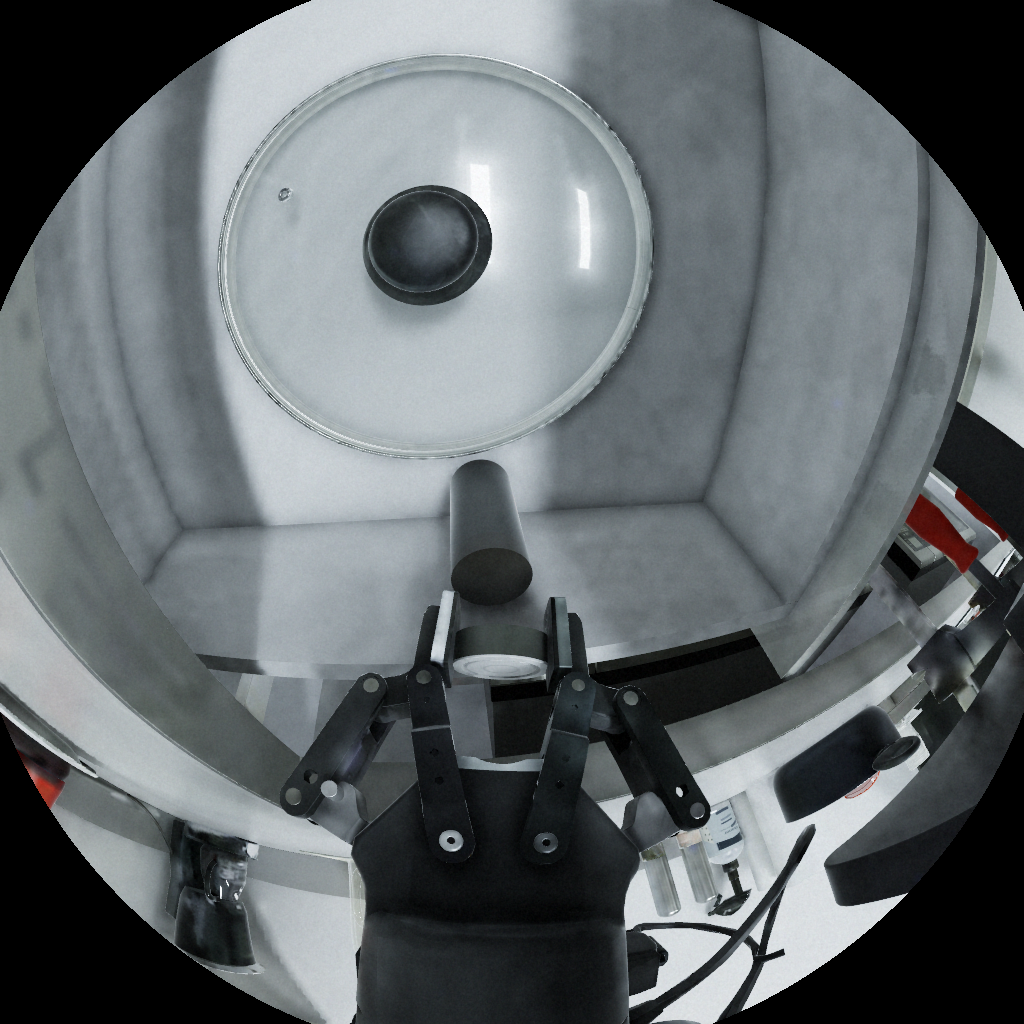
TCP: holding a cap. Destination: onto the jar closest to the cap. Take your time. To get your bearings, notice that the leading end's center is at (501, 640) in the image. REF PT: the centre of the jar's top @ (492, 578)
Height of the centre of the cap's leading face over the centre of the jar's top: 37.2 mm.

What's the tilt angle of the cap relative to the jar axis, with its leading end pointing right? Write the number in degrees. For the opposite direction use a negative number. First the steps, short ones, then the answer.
Leading end at (501, 640)
10 mm back along its center line: (501, 663)
If it were straight, that would be at (504, 660)
The difference has a component of 4.1 px left
At about 2.44 px/mm, that's 4.1 / 2.44 = 1.7 mm
Its rear end leans asin(1.7 / 10) = 10° that way, so its leading end points right
Answer: 10
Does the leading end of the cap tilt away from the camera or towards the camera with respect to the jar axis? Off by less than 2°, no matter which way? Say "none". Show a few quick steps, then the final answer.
If it were straight, the cap would be seen about 55° from end-on
It's seen about 72° from end-on
Its rear end leans 72 - 55 = 17° away from the camera, so its leading end points towards the camera
Answer: Towards
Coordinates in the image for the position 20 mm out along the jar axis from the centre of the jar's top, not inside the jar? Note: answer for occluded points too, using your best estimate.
(496, 610)
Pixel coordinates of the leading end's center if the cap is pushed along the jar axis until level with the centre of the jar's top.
(492, 578)
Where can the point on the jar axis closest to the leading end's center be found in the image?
(501, 640)
